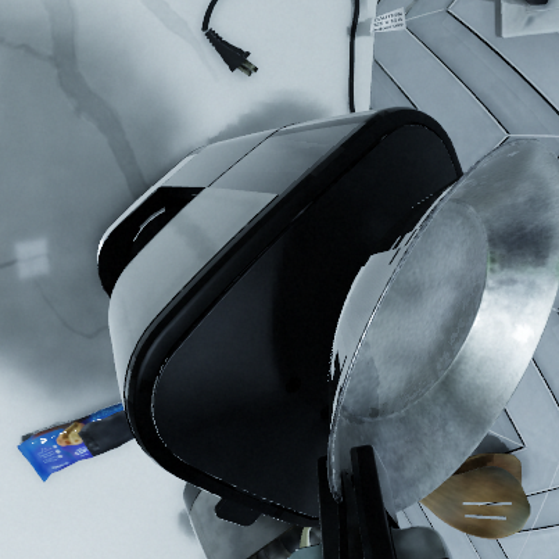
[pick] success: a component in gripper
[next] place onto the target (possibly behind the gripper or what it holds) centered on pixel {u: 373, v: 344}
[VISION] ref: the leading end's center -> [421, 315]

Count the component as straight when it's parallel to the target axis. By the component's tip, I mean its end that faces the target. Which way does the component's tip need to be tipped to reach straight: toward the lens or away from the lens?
Away from the lens, by 7°.
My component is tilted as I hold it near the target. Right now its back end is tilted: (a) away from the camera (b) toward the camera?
a
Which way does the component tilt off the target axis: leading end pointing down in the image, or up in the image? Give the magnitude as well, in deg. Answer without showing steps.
4° up
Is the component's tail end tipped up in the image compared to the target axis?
No
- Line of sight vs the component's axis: 61°
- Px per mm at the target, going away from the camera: 1.7
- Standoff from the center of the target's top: 16 mm
